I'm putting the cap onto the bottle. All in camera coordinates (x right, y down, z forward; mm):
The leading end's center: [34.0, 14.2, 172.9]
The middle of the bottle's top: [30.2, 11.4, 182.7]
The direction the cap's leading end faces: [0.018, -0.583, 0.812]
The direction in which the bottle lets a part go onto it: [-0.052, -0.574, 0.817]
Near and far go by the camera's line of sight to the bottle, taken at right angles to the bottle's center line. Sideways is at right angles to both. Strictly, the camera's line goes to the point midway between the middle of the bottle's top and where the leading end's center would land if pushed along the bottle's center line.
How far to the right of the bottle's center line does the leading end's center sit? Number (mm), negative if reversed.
4.3
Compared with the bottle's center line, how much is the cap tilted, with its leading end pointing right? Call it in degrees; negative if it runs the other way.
4
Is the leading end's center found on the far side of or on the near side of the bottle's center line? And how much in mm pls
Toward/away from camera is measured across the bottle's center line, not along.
Near side, 2.1 mm
